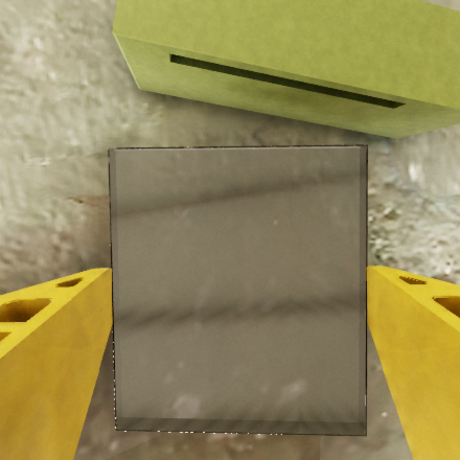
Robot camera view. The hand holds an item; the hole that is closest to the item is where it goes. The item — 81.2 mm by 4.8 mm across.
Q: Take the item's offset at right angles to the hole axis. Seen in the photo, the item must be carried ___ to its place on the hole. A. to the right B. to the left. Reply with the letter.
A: A
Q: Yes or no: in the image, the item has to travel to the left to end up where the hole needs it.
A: No
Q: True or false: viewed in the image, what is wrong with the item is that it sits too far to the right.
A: False
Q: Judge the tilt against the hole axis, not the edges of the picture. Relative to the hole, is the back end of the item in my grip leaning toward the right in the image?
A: Yes
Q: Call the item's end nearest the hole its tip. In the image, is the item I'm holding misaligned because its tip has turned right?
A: No
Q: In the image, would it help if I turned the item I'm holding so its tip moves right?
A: Yes
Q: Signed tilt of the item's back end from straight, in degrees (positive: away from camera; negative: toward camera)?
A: +4°
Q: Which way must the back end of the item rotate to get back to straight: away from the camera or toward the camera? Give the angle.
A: Toward the camera, 4°
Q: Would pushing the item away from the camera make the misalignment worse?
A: No
